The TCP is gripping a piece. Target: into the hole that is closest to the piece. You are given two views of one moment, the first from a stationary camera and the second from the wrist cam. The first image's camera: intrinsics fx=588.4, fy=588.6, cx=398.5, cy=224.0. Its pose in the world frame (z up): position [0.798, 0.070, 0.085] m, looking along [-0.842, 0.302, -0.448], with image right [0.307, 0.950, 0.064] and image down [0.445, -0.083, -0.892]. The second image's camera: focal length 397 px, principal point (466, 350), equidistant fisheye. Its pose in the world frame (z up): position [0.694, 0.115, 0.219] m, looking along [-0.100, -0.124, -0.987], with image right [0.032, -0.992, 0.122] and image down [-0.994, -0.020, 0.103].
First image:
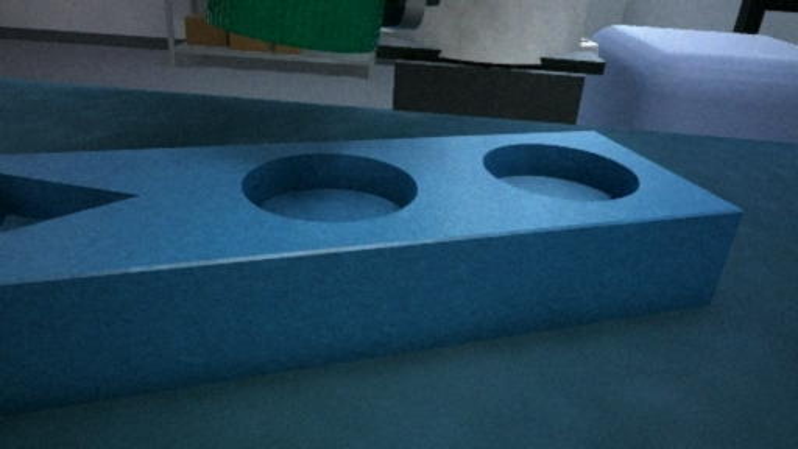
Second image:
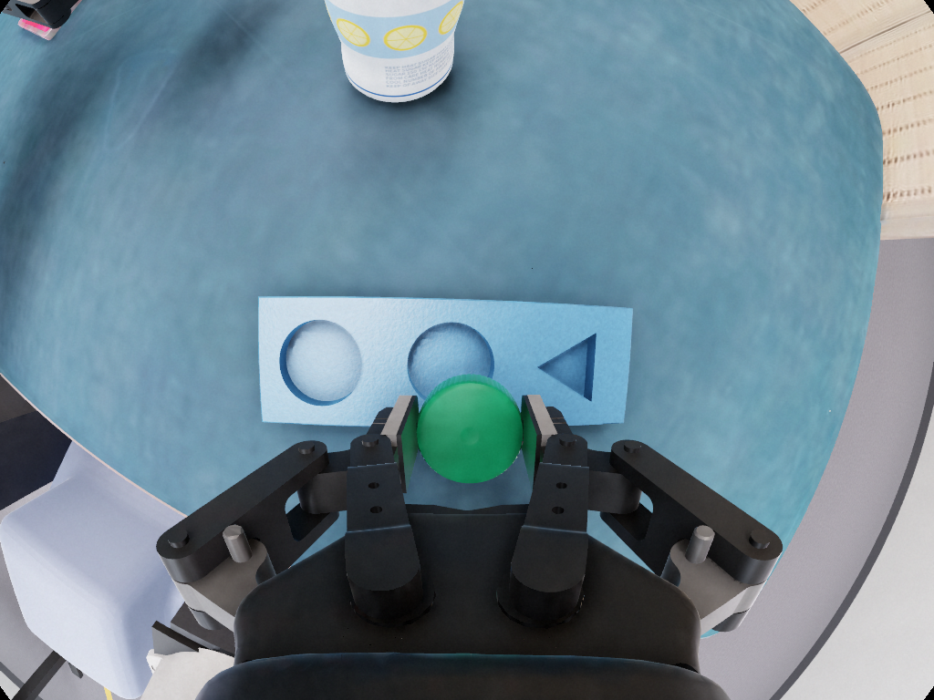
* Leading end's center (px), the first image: (293, 32)
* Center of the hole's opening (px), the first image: (331, 183)
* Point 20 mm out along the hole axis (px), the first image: (332, 103)
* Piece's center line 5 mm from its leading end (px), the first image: (296, 11)
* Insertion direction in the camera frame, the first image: [-0.06, 0.89, 0.45]
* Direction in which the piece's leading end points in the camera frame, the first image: [-0.19, 0.89, 0.41]
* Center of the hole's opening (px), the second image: (451, 366)
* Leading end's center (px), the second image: (469, 423)
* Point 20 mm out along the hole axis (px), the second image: (454, 372)
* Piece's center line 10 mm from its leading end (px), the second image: (469, 430)
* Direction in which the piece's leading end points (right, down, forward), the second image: [0.01, -0.09, 1.00]
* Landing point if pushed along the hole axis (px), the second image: (461, 404)
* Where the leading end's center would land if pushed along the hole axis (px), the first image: (295, 157)
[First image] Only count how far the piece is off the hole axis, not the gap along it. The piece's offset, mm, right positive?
-9.0 mm
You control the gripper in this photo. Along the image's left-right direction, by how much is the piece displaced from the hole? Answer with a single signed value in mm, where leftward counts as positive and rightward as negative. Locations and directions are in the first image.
+9.0 mm
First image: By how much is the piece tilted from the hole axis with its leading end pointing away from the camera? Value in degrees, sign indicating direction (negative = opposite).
-1
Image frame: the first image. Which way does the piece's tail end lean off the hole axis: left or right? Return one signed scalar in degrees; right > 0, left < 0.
7
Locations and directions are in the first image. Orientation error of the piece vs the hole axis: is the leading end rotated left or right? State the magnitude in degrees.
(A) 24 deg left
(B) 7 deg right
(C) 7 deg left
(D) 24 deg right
C
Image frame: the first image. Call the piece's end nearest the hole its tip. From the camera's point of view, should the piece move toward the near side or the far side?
Toward the near side.
